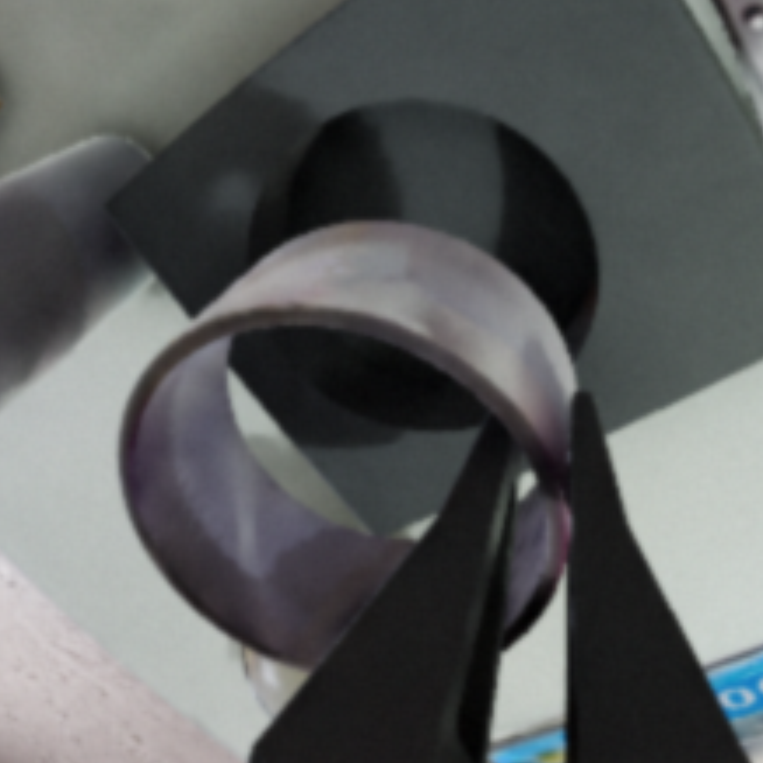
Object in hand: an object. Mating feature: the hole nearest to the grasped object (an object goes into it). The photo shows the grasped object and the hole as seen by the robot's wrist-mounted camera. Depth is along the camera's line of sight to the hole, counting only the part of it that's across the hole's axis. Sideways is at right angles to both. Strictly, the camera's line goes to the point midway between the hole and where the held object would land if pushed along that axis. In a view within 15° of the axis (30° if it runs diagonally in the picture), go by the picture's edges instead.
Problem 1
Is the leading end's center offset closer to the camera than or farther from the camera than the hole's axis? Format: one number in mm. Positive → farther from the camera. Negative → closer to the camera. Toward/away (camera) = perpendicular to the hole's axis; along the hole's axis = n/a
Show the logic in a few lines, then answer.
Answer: Leading end at [387, 402], hole at [416, 278]
Gap along the axis ≈ 22.3 mm
Pushed straight in, it lands at [409, 354]
Its miss has a component of 70.8 px farther from the camera
Scale that way ≈ 3.87 px/mm
Offset = 70.8 / 3.87 = 18.3 mm
=> 18.3
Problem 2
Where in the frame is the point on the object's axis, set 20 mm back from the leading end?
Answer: [363, 453]
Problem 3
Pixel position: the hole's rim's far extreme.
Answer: [351, 412]
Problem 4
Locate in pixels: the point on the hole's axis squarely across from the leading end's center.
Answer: [393, 320]
